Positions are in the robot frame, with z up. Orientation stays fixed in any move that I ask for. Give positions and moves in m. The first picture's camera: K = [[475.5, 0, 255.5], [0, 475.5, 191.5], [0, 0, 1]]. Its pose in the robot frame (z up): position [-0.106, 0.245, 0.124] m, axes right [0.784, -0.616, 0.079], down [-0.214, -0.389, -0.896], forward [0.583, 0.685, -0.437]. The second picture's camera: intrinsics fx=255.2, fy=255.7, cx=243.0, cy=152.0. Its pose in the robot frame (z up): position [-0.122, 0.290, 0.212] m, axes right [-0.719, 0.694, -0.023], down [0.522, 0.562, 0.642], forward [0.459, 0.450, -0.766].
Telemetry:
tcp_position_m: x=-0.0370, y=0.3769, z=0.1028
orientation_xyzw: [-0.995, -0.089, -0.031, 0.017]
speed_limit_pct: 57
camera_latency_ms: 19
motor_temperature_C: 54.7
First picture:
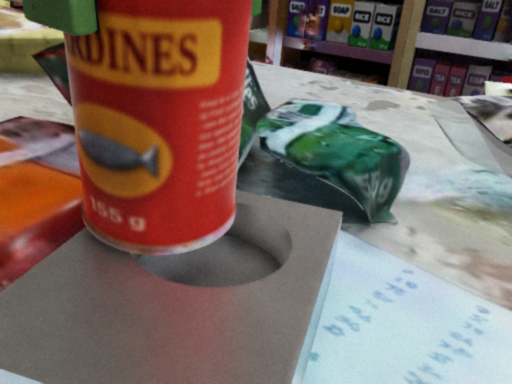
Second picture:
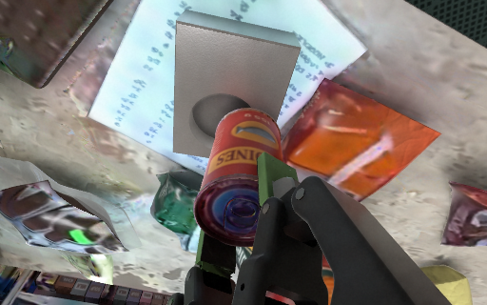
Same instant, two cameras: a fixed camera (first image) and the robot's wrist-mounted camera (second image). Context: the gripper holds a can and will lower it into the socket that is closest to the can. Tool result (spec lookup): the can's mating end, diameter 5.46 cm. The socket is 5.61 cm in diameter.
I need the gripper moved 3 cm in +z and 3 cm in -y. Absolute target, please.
x=-0.0370, y=0.3469, z=0.1328
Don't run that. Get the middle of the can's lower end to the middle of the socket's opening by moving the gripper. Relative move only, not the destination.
x=0.0073, y=-0.0220, z=-0.0035
